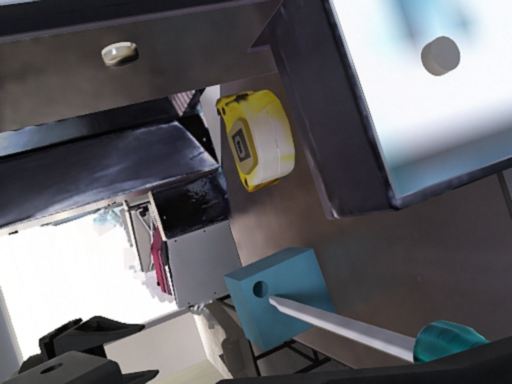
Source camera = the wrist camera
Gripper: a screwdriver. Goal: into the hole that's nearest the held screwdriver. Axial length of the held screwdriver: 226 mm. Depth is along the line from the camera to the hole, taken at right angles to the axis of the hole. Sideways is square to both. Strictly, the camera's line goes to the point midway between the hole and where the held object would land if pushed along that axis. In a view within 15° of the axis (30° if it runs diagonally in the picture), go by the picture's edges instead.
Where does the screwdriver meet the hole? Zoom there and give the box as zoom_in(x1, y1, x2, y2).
zoom_in(210, 250, 310, 350)
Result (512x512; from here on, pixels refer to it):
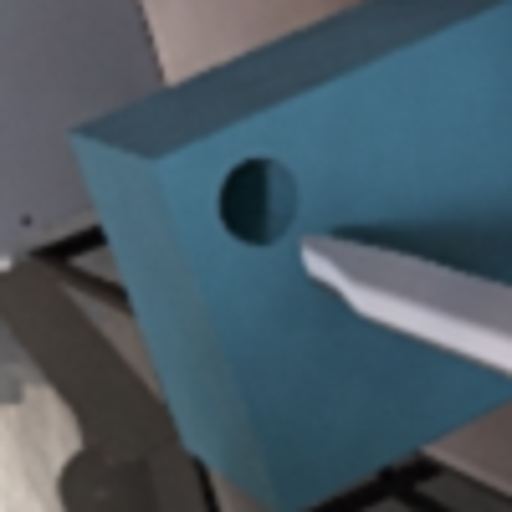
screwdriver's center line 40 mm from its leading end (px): (458, 320)
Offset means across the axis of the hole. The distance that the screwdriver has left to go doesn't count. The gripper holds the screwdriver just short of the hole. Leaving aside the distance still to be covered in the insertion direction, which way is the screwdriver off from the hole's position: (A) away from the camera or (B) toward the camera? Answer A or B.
A
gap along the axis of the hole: 3.1 mm
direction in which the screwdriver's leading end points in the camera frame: [-0.34, 0.09, 0.94]
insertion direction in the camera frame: [-0.33, 0.09, 0.94]
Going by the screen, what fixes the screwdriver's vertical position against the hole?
Bring it higher
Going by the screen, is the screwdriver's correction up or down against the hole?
The correction is up on the screen.
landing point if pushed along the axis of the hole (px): (298, 256)
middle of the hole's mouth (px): (259, 202)
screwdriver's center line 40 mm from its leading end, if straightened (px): (454, 319)
